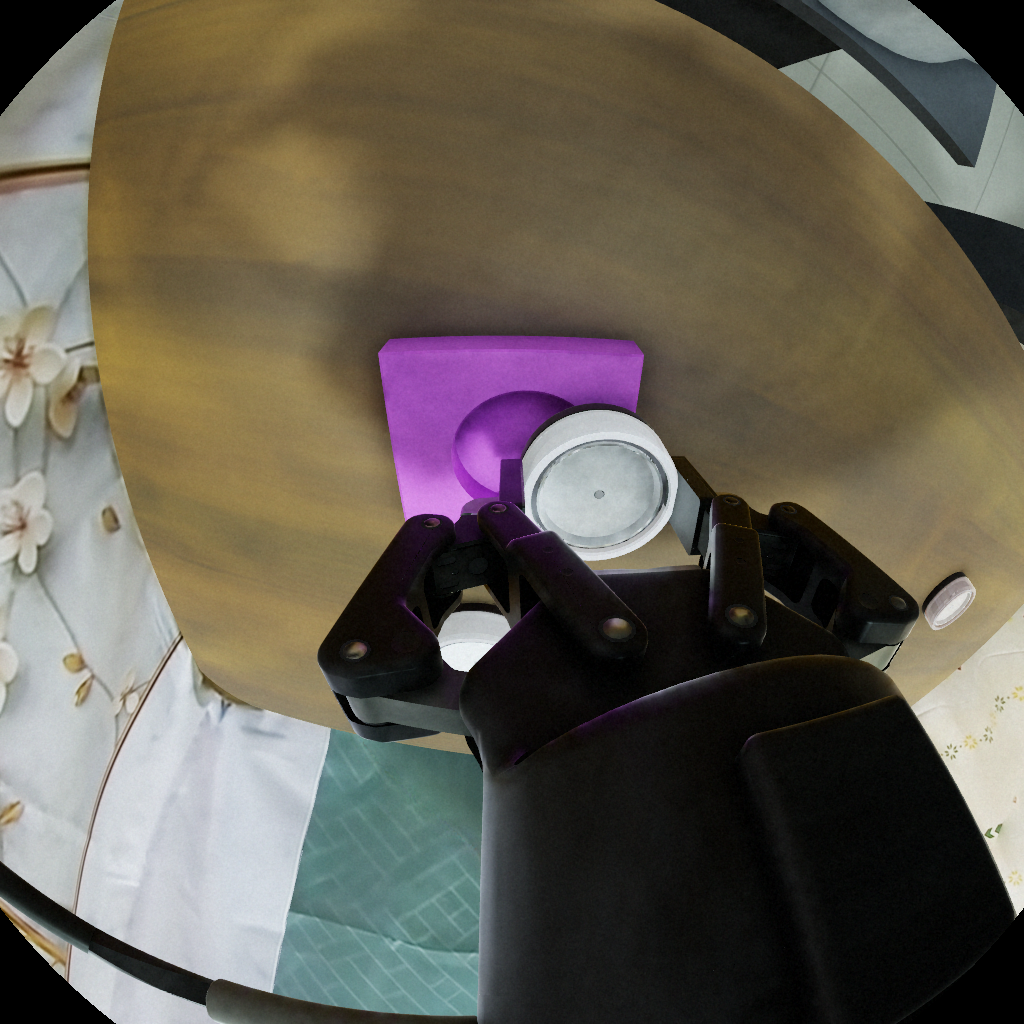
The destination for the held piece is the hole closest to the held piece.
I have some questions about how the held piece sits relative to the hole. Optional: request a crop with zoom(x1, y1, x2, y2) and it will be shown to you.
zoom(410, 300, 800, 690)
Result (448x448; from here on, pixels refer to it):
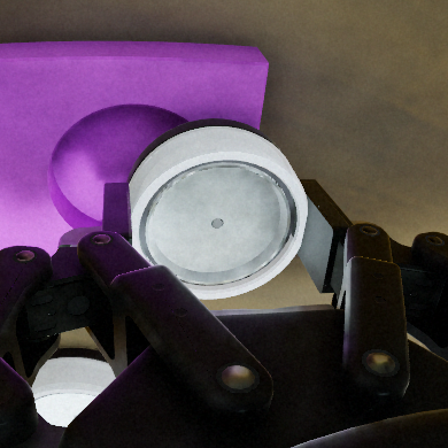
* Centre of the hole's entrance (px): (132, 182)
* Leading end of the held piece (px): (208, 193)
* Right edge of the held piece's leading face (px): (288, 182)
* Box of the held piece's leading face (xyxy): [125, 116, 288, 257]
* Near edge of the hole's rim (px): (118, 104)
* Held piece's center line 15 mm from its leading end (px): (216, 218)
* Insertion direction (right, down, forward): [0.01, -0.63, 0.77]
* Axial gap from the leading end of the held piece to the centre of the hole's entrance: 6.9 mm
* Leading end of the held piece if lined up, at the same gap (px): (133, 193)
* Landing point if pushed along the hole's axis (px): (206, 182)
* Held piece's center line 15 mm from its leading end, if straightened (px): (214, 219)
